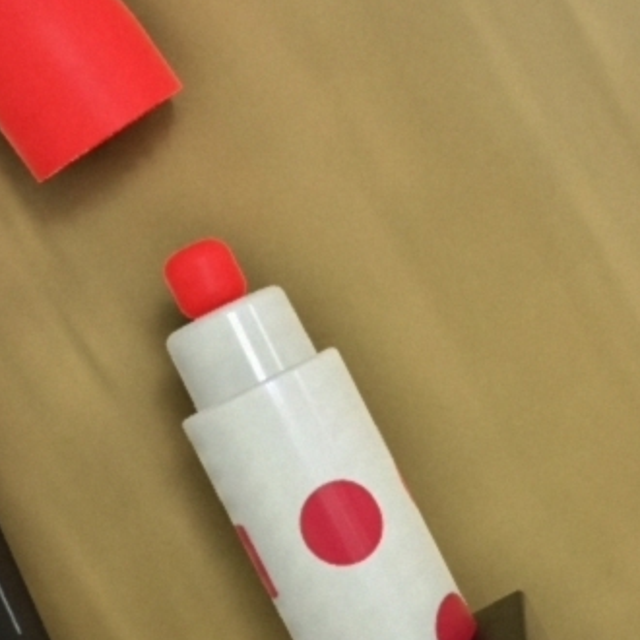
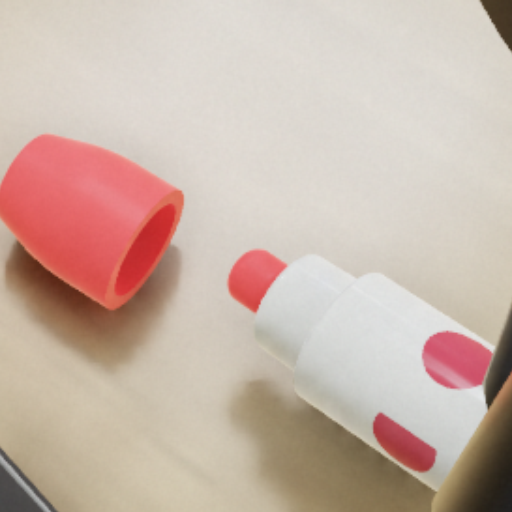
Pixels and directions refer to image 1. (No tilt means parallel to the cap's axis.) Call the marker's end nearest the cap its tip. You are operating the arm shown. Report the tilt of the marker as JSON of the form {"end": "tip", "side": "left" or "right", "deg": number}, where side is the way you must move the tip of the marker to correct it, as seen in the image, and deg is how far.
{"end": "tip", "side": "left", "deg": 8}

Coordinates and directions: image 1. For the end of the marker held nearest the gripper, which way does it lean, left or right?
left

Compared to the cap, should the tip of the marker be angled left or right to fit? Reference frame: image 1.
Left.

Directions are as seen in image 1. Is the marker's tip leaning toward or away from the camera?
It's leaning away from the camera.

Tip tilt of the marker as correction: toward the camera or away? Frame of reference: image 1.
As correction, the tip should be tilted 10° toward the camera.

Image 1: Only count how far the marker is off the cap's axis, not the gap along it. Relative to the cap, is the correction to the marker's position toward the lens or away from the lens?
Away from the lens

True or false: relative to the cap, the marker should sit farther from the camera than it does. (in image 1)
True

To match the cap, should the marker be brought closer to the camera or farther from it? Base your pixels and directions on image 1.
Farther
